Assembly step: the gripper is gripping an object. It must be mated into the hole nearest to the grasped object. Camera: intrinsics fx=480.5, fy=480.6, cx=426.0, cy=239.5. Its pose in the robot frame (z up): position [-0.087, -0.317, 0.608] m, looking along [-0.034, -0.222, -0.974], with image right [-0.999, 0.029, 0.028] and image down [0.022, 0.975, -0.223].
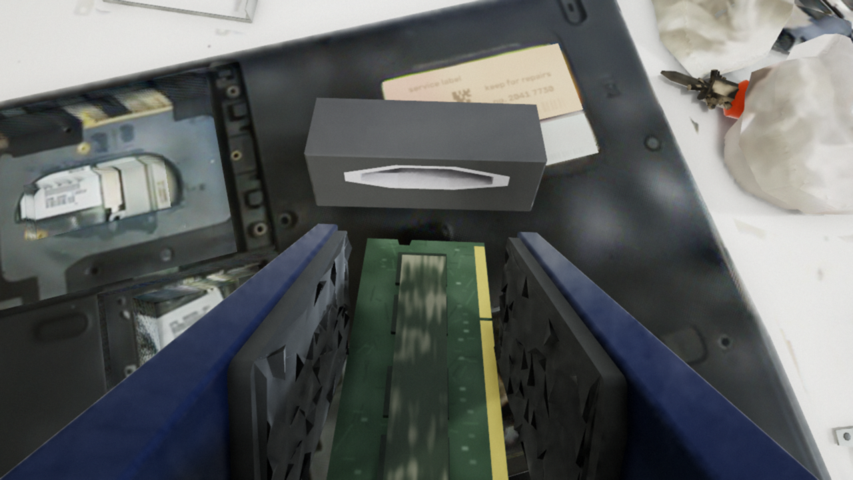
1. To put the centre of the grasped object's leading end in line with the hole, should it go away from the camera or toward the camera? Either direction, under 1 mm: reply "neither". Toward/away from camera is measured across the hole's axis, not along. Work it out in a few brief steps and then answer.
Leading end at [425, 242], hole at [427, 177]
Gap along the axis ≈ 12.7 mm
Pushed straight in, it lands at [426, 203]
Its miss has a component of 25.2 px away from the camera
Scale that way ≈ 2.62 px/mm
Offset = 25.2 / 2.62 = 9.6 mm
Answer: toward
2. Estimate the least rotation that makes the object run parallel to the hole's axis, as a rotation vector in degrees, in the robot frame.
[-12, 0, 1]
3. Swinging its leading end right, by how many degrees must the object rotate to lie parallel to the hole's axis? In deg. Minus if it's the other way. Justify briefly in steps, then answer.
Leading end at [425, 242]
50 mm back along its center line: [419, 437]
If it were straight, that would be at [423, 458]
The difference has a component of 3.7 px left
At about 5.58 px/mm, that's 3.7 / 5.58 = 0.7 mm
Its rear end leans asin(0.7 / 50) = 1° that way, so its leading end points right
Answer: -1
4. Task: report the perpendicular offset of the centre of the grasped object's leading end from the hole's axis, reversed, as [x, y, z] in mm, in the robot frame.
[0.0, -3.8, 8.8]
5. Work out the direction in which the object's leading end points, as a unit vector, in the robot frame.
[-0.06, -0.81, -0.58]
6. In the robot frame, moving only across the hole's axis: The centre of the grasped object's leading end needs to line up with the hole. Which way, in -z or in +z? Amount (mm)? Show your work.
Move right ≈ 0.1 mm, along [-1.00, 0.04, 0.02]
Move away from the camera ≈ -9.6 mm, along [-0.01, 0.39, -0.92]
z: 0.1 × 0.02 + -9.6 × -0.92 = 8.8 mm
Answer: +z, 8.8 mm
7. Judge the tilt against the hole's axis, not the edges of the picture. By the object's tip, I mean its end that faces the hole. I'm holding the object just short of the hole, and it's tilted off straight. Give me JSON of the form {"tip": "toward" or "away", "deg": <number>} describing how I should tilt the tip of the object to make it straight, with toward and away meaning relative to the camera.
{"tip": "toward", "deg": 12}
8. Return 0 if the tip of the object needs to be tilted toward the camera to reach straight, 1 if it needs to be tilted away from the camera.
0
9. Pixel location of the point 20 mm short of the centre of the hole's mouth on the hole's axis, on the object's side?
[426, 243]
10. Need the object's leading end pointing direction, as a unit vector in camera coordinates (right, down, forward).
[0.02, -0.66, 0.75]
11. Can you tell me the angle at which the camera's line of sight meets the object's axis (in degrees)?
42°
